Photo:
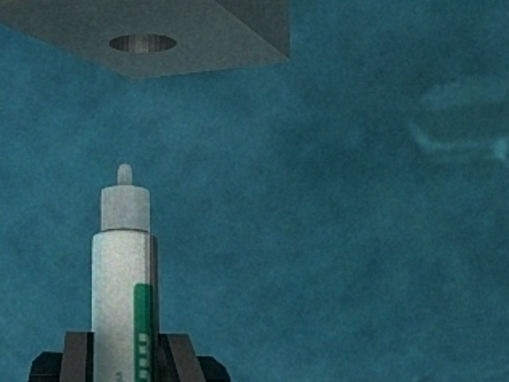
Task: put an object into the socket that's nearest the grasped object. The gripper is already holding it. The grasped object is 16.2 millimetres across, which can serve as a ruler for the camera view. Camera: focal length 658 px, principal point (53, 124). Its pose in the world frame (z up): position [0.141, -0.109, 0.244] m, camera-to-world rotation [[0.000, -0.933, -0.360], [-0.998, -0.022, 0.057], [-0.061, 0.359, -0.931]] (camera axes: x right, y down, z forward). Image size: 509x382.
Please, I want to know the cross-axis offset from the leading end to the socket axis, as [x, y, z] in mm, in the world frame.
[3.9, -3.7, 6.8]

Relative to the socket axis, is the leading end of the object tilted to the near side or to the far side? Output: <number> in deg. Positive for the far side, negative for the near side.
12

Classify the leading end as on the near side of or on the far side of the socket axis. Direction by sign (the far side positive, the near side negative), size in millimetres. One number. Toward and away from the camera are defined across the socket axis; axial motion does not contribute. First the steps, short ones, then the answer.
Leading end at (124, 163), socket at (142, 43)
Gap along the axis ≈ 30.3 mm
Pushed straight in, it lands at (126, 51)
Its miss has a component of 7.8 px to the far side
Scale that way ≈ 1.03 px/mm
Offset = 7.8 / 1.03 = 7.6 mm
Final answer: 7.6

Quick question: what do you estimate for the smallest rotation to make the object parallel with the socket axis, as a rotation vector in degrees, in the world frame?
[0, -12, 0]

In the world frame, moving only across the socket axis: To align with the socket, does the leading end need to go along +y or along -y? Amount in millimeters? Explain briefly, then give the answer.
Move right ≈ 4.2 mm, along [0.03, -1.00, 0.06]
Move to the far side ≈ -7.6 mm, along [-0.50, -0.07, -0.86]
y: 4.2 × -1.0 + -7.6 × -0.07 = -3.7 mm
Final answer: 3.7 mm -y

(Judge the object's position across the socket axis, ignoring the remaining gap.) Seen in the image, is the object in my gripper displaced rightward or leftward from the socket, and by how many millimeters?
Leftward, 4.2 mm

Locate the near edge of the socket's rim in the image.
(143, 33)

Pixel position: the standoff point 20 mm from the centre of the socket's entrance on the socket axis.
(141, 120)
